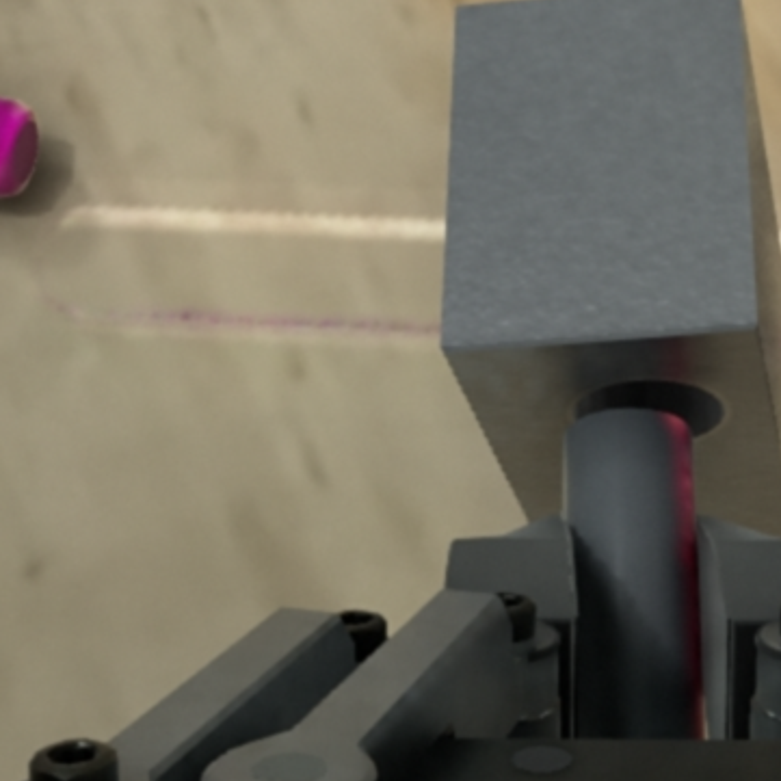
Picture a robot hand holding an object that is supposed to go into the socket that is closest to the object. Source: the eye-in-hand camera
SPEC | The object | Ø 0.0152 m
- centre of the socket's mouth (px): [648, 413]
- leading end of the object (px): [628, 436]
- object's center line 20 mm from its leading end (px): [631, 597]
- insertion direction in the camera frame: [0.01, -0.84, 0.54]
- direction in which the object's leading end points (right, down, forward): [0.00, -0.83, 0.55]
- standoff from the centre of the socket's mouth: 3.0 mm
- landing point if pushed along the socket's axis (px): [627, 413]
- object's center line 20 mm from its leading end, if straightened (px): [630, 598]
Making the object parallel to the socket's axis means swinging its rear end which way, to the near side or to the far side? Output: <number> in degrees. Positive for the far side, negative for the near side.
0.9
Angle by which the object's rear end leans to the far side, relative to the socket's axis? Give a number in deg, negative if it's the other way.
-0.9
